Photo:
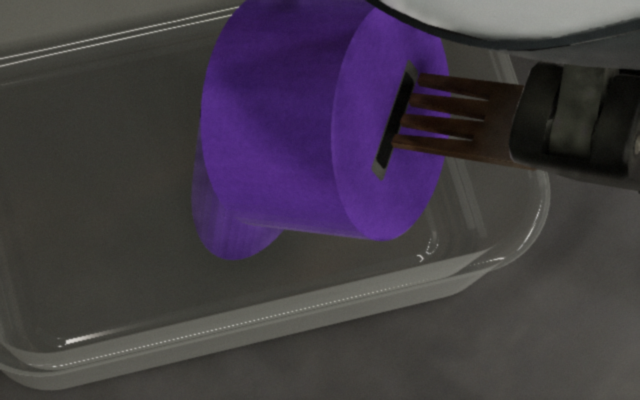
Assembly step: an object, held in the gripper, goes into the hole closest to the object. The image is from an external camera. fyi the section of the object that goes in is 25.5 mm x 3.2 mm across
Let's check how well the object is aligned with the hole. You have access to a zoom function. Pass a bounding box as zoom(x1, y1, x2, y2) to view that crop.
zoom(310, 0, 550, 240)
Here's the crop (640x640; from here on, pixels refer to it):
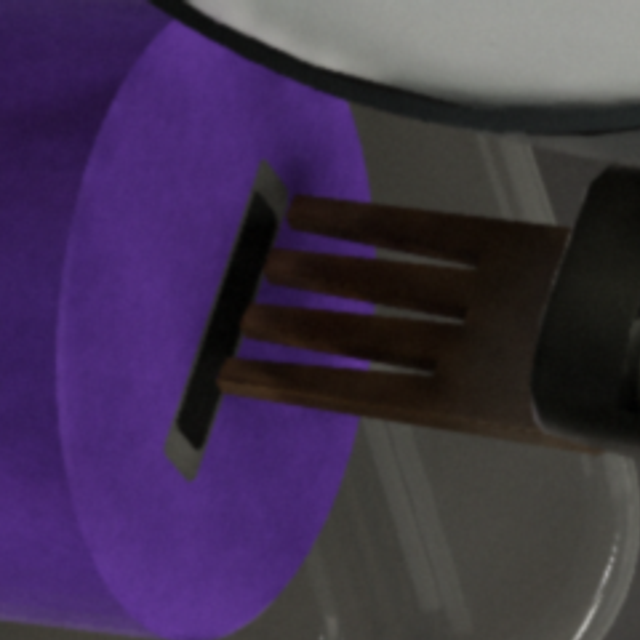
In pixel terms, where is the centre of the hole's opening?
(227, 320)
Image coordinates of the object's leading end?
(256, 292)
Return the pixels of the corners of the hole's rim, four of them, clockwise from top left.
(255, 187), (279, 218), (199, 455), (175, 425)
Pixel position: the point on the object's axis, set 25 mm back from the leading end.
(475, 324)
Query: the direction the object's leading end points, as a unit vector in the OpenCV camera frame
[-0.88, -0.15, 0.46]
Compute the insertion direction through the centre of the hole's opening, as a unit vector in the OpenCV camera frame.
[-0.85, -0.10, 0.51]
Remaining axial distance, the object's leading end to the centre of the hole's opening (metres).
0.0045 m
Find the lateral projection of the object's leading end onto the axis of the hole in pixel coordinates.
(265, 324)
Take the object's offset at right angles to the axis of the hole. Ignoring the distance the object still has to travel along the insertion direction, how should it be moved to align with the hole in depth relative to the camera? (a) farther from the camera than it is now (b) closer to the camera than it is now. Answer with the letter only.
a
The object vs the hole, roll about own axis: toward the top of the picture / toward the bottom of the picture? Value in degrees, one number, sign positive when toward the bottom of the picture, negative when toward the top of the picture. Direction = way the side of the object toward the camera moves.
-7
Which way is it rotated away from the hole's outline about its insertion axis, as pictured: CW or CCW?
CW
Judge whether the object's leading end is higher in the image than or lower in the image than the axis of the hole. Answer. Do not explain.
Higher
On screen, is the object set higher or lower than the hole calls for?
higher
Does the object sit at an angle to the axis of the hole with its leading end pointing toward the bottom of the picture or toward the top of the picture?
Up
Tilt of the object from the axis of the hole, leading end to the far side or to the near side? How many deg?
Near side, 3°
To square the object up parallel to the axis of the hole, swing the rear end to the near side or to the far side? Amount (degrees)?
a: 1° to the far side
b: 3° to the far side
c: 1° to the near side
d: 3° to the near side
d
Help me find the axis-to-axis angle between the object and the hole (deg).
5°
